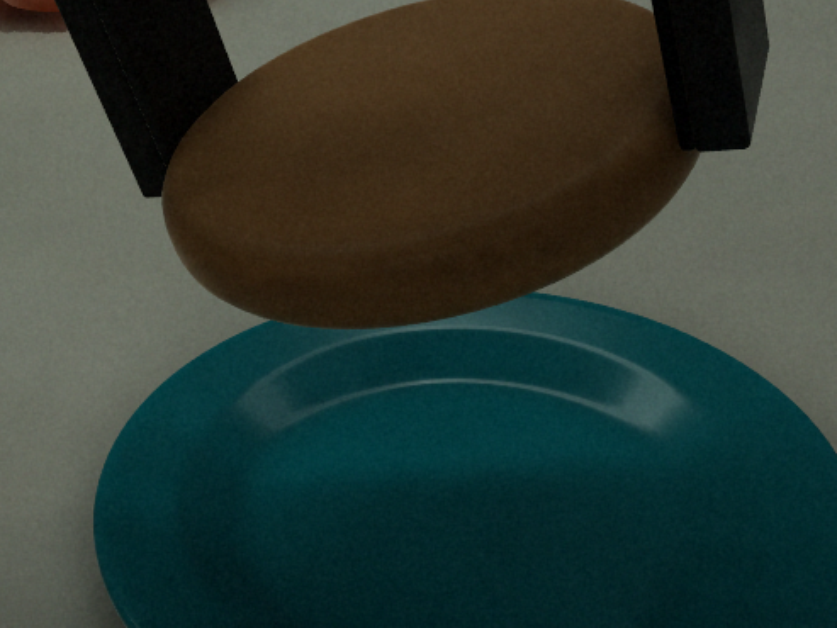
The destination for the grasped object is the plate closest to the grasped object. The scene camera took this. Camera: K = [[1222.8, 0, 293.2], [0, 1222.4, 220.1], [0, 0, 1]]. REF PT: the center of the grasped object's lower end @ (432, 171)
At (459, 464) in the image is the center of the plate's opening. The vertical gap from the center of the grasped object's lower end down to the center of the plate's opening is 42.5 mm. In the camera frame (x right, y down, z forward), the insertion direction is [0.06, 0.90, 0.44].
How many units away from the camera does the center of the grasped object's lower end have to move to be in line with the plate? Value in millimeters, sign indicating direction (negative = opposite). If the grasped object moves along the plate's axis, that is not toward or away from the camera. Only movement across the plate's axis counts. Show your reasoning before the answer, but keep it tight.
Bottom at (432, 171), plate at (459, 464)
Gap along the axis ≈ 42.5 mm
Pushed straight in, it lands at (435, 451)
Its miss has a component of 11.9 px further from the camera
Scale that way ≈ 4.45 px/mm
Offset = 11.9 / 4.45 = 2.7 mm
Answer: -2.7
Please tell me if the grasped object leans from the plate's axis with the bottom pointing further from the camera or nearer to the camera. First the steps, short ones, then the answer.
If it were straight, the grasped object would be seen about 66° from end-on
It's seen about 60° from end-on
Its top leans 66 - 60 = 6° nearer to the camera, so its bottom points further from the camera
Answer: further
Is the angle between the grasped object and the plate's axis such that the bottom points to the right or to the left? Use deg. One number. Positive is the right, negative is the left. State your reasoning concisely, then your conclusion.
Bottom at (432, 171)
10 mm back along its center line: (413, 101)
If it were straight, that would be at (431, 95)
The difference has a component of 18.7 px to the left
At about 8.39 px/mm, that's 18.7 / 8.39 = 2.2 mm
Its top leans asin(2.2 / 10) = 13° that way, so its bottom points to the right
Answer: 13
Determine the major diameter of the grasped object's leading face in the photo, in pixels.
530
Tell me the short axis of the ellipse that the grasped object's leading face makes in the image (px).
264
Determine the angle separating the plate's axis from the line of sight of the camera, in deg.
53
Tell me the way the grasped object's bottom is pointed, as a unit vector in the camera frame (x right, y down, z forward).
[0.29, 0.82, 0.50]
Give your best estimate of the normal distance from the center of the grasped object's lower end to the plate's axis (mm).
4.2
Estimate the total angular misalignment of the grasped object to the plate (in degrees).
15
